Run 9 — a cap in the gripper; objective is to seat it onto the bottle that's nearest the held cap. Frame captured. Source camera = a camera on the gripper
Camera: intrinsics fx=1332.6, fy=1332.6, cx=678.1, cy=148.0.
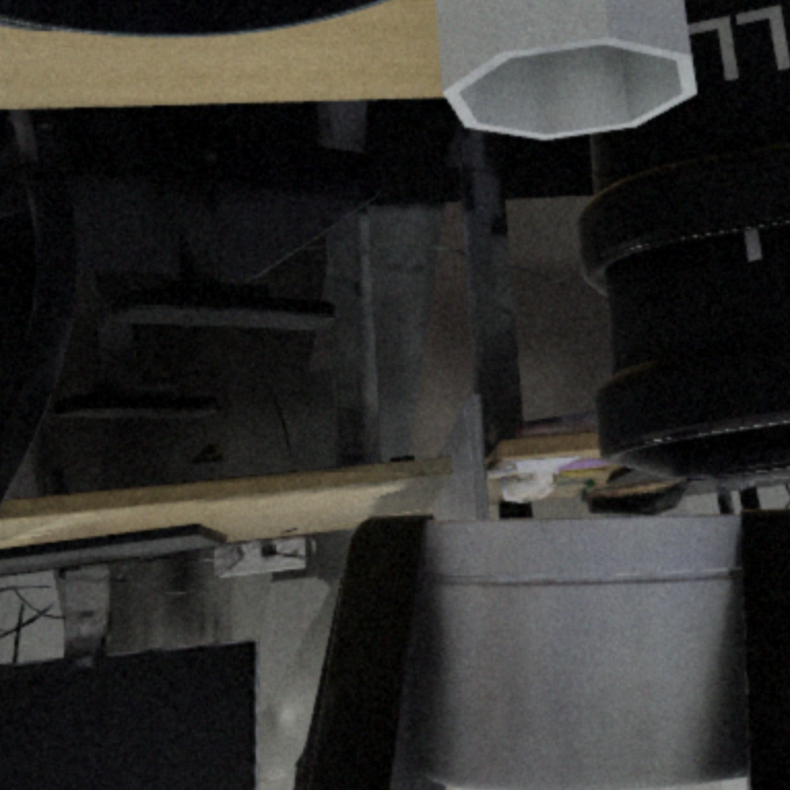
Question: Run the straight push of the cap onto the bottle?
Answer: No. Swing the cap's back end 6.1° right and 3.7° closer to the camera, pivoting on its leading end. Move the cap 2.5 mm right and 7.1 mm closer to the camera. Then push it straight on.

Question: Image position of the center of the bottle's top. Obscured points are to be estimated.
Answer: [573, 93]

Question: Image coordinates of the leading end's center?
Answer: [591, 516]

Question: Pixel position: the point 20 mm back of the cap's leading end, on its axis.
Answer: [591, 755]

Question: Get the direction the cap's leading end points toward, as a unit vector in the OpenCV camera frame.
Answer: [-0.02, -0.96, 0.27]

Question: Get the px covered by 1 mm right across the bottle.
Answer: 10.5

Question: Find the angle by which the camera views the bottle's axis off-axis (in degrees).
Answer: 67.9°

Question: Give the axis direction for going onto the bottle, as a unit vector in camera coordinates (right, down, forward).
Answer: [-0.13, -0.94, 0.33]

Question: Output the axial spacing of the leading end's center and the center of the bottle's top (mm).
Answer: 38.3 mm

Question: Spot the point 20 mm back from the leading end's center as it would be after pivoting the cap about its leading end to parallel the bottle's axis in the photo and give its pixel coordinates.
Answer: [616, 755]

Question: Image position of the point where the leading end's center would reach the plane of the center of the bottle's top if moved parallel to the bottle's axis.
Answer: [550, 122]
